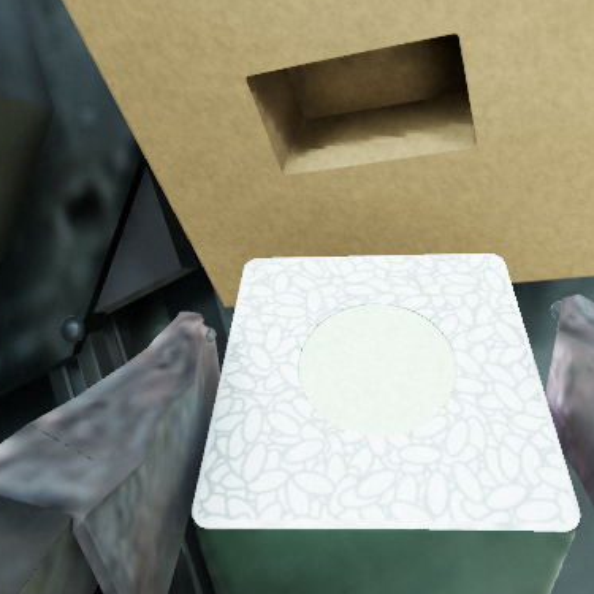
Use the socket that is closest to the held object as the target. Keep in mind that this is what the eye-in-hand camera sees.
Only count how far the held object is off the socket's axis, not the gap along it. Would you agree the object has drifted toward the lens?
No
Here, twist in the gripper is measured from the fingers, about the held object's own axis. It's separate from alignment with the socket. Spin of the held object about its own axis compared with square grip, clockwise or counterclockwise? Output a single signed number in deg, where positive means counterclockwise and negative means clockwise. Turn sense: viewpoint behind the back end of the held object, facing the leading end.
0
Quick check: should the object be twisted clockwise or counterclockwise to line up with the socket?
counterclockwise
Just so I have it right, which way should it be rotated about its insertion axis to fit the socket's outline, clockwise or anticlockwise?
Anticlockwise
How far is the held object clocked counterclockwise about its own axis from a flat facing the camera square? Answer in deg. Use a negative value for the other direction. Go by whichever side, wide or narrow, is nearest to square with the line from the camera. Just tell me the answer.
0
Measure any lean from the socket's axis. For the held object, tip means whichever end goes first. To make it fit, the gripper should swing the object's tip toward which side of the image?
Right
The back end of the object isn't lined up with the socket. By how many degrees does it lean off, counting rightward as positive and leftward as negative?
+7°
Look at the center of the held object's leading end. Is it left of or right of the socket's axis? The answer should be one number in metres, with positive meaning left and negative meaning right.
-0.008
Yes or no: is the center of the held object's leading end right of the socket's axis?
Yes
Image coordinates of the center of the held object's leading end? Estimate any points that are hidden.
[373, 303]
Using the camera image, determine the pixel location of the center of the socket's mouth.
[361, 111]
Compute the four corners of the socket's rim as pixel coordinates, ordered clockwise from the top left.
[244, 76], [458, 32], [477, 147], [283, 176]
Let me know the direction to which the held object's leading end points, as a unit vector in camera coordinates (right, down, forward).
[0.03, -0.61, 0.79]
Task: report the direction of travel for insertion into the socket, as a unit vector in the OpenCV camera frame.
[0.16, -0.59, 0.79]
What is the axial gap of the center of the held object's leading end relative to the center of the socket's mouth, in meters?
0.031 m
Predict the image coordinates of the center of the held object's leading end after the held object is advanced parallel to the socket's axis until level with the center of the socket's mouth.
[389, 185]
